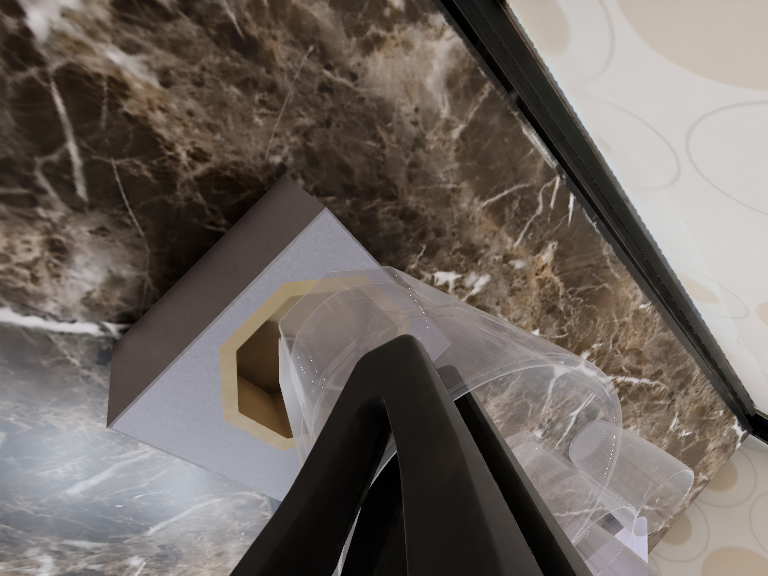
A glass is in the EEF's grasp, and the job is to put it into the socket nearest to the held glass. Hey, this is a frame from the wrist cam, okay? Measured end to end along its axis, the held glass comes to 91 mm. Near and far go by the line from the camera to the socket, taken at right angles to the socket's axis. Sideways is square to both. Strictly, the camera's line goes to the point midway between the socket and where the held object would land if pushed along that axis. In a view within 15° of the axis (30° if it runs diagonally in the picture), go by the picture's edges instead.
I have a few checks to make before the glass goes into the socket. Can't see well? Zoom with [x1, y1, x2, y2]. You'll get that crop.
[110, 140, 510, 540]
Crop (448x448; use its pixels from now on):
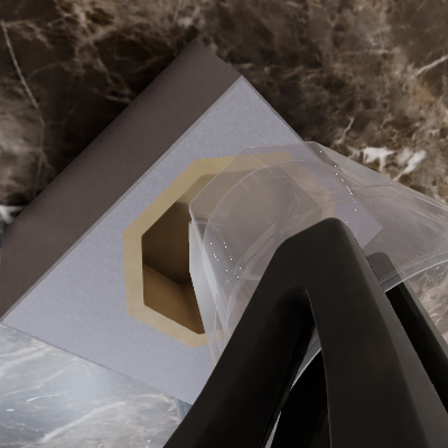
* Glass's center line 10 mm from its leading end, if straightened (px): (285, 238)
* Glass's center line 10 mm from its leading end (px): (284, 236)
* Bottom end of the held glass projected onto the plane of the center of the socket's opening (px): (268, 217)
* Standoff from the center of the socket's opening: 5.0 mm
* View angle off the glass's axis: 36°
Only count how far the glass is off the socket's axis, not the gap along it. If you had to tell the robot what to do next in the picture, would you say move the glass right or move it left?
I'd say move it left.
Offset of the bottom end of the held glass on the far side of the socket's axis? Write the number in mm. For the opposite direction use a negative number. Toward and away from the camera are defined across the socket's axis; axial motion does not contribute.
-5.7
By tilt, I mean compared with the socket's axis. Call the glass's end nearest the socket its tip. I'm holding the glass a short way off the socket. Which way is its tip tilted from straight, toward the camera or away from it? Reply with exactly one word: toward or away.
away
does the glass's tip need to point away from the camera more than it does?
no
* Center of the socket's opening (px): (237, 254)
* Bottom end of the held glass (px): (274, 223)
